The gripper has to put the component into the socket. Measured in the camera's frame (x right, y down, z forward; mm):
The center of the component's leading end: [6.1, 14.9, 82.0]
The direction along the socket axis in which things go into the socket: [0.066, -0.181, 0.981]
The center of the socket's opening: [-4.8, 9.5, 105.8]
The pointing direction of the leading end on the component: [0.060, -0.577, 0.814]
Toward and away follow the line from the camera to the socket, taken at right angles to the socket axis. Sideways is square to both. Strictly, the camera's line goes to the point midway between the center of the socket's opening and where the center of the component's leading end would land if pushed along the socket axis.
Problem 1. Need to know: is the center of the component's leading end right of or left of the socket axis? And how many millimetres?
12.5 mm right

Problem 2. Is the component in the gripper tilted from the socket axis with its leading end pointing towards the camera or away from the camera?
Towards

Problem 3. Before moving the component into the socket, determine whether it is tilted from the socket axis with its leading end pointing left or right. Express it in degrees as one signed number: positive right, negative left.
-4
